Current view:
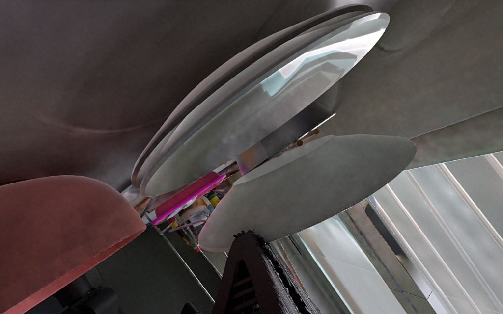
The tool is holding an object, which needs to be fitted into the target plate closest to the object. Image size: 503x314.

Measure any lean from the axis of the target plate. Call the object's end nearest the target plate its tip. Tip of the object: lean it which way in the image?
Left

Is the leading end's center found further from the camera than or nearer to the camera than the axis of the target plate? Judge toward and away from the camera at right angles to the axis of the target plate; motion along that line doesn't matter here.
Further

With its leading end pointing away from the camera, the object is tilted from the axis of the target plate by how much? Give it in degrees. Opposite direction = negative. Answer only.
-3.1

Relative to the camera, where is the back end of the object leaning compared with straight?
Away from the camera

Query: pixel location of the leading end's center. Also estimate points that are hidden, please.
(280, 159)

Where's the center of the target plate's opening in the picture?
(261, 125)

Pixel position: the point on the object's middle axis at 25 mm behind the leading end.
(292, 182)

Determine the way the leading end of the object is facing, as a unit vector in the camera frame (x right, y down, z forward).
[-0.45, -0.89, -0.02]

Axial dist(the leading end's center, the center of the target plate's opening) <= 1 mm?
No

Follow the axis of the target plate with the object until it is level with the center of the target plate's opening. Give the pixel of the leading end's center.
(261, 131)

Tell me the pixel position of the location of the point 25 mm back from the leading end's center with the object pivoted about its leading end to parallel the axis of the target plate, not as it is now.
(295, 180)
